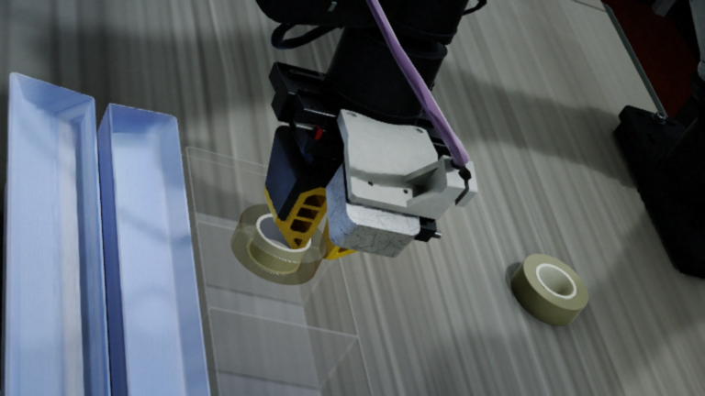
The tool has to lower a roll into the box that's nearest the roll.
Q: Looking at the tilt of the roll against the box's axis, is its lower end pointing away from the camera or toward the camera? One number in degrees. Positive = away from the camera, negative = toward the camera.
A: -3
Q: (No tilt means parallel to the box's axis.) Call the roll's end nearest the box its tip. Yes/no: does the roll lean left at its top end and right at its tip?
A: yes
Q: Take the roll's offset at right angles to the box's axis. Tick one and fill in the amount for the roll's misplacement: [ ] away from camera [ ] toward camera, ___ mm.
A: Away from camera, 8 mm
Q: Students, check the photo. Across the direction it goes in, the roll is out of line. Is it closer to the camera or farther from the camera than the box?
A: Farther
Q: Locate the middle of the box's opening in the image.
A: [276, 278]
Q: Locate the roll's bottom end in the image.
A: [273, 255]
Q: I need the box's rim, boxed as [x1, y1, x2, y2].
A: [197, 221, 357, 335]
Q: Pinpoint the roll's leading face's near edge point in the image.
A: [259, 277]
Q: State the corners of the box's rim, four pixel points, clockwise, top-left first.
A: [197, 221], [338, 253], [357, 335], [208, 305]
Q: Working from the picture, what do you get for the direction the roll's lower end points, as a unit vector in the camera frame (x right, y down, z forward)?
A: [-0.38, 0.77, 0.51]
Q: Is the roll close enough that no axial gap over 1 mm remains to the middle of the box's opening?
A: No
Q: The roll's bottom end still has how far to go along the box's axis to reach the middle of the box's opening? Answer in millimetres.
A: 7 mm
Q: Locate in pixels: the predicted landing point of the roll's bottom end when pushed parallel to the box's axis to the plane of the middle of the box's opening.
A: [268, 263]
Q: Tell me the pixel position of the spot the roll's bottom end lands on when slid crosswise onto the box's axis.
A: [282, 269]
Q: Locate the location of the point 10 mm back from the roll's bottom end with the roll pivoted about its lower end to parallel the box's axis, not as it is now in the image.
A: [280, 243]
